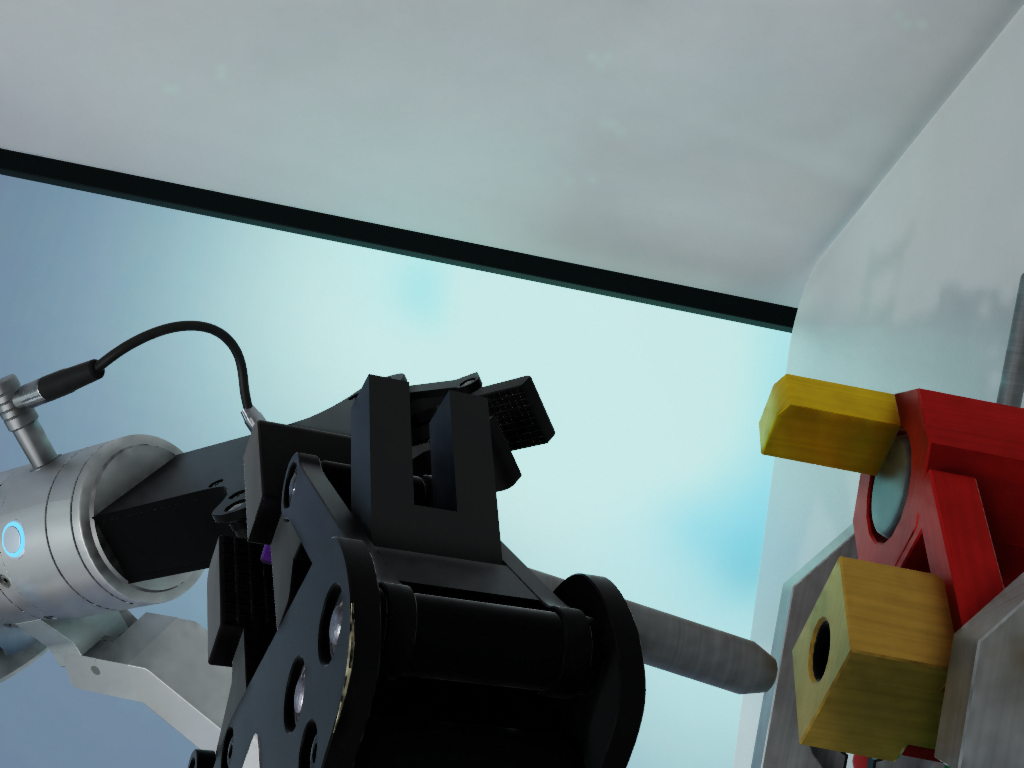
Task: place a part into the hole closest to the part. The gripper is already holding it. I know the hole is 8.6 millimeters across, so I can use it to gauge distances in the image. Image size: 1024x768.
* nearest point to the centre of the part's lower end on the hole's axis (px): [768, 640]
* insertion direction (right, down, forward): [0.98, 0.20, 0.00]
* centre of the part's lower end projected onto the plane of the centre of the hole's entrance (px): [823, 686]

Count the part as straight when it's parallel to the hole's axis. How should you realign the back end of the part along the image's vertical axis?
Tilt it down

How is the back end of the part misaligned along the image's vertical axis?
Tilted up
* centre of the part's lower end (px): [770, 675]
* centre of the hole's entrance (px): [819, 650]
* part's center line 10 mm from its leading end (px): [708, 655]
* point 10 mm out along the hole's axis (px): [755, 637]

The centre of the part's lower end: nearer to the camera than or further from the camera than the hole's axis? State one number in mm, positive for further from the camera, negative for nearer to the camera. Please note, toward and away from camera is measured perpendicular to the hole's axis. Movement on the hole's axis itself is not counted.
-4
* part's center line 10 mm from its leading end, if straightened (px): [704, 662]

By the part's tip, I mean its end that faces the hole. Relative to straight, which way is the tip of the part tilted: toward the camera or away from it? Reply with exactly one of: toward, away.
away

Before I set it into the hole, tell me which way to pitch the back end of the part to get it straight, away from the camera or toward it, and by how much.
Away from the camera by 9°
